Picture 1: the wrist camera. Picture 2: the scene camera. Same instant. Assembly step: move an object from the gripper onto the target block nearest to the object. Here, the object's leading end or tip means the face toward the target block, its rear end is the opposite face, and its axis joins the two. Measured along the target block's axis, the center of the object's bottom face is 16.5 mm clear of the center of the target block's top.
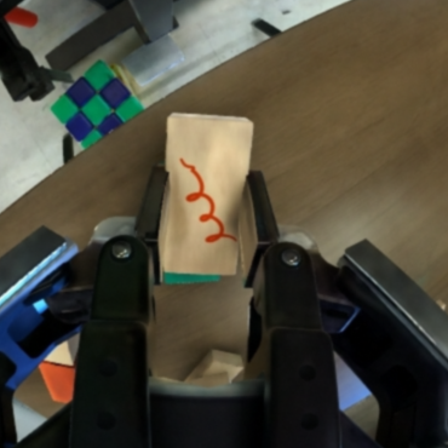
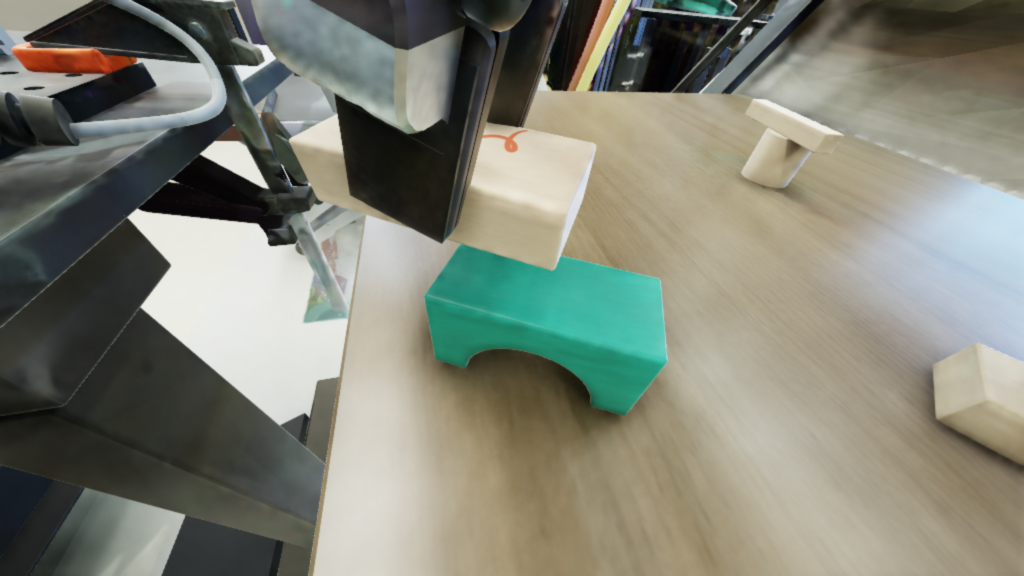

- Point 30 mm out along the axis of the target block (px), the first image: (196, 269)
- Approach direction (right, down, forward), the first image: [-0.12, -0.27, 0.96]
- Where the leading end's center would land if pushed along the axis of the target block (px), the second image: (458, 252)
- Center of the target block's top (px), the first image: (190, 234)

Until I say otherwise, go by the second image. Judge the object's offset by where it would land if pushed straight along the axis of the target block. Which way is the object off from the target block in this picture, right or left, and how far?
Left, 26.1 mm
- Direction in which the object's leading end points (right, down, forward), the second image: [-0.05, 0.64, 0.77]

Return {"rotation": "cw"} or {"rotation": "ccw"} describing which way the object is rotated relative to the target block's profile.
{"rotation": "cw"}

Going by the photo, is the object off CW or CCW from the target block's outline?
It's off 4° CW.
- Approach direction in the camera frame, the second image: [-0.07, 0.71, 0.70]
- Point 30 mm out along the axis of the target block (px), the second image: (573, 179)
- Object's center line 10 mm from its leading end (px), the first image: (204, 200)
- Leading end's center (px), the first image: (203, 190)

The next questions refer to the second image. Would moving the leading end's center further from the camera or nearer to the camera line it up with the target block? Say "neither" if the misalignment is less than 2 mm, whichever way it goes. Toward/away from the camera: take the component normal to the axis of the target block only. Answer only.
Nearer
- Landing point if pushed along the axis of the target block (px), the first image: (199, 178)
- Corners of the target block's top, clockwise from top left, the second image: (466, 231), (662, 276), (670, 365), (420, 297)

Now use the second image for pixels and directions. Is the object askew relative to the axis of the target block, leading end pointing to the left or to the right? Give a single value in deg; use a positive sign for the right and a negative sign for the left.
1

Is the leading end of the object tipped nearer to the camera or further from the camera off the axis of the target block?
Further

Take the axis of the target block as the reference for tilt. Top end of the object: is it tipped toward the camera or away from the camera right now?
toward
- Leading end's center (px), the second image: (455, 200)
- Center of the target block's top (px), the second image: (550, 286)
